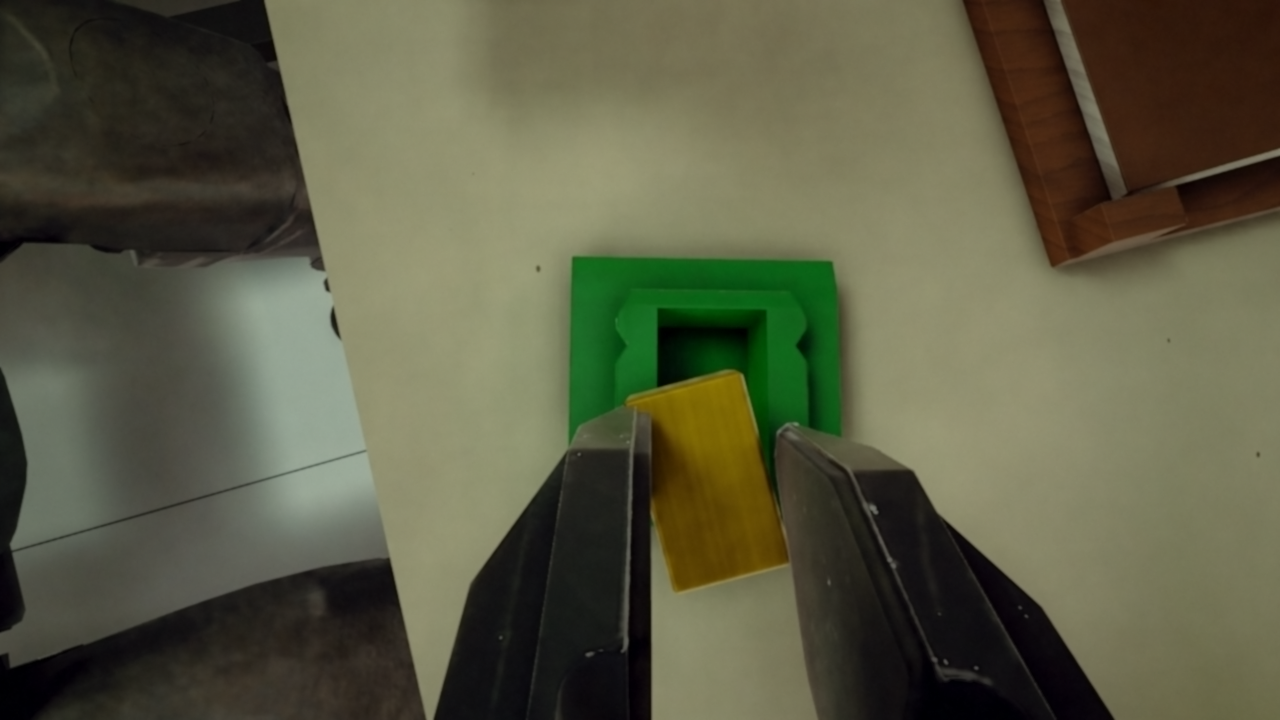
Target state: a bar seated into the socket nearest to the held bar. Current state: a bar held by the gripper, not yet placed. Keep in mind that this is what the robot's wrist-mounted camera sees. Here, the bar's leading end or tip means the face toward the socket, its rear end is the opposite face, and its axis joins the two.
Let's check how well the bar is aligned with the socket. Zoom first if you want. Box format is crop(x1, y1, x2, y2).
crop(260, 150, 830, 720)
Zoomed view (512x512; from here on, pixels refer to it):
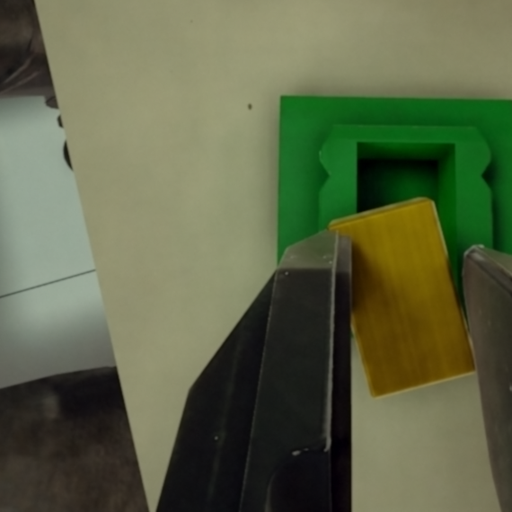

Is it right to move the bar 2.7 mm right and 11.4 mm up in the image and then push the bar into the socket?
Not yet. Tilt the bar's rear end 4 deg right and 8 deg up in the image, pivoting on its leading end. Roll it 15 deg clockwise, as seen from its rear end. Then make that move, and push it straight in.

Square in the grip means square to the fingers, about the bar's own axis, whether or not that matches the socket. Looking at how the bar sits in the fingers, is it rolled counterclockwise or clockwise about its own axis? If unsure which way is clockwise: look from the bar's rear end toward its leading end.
Counterclockwise
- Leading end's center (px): [396, 286]
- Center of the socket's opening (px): [406, 220]
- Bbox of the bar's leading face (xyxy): [327, 196, 464, 376]
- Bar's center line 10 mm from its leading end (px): [400, 295]
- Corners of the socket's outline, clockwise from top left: [355, 141], [455, 142], [458, 301], [355, 301]
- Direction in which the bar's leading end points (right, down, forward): [0.02, 0.01, 1.00]

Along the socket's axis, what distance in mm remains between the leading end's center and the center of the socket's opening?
Can't tell exactly when looking along the axis: probably 0 to 8 mm. A look from the side would settle it.
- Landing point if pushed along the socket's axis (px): [391, 286]
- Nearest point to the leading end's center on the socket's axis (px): [411, 216]
